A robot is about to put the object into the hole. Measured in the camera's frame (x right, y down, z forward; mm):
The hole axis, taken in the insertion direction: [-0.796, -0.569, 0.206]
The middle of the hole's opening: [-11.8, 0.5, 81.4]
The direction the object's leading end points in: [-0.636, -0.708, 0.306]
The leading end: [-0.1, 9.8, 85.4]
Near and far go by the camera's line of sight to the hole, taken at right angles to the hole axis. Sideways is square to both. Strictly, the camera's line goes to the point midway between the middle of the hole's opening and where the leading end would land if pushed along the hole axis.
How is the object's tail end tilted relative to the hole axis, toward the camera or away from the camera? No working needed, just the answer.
toward

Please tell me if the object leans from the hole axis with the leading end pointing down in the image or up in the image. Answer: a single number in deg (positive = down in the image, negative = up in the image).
-12.5

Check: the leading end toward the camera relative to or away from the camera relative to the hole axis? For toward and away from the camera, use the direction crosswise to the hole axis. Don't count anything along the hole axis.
away
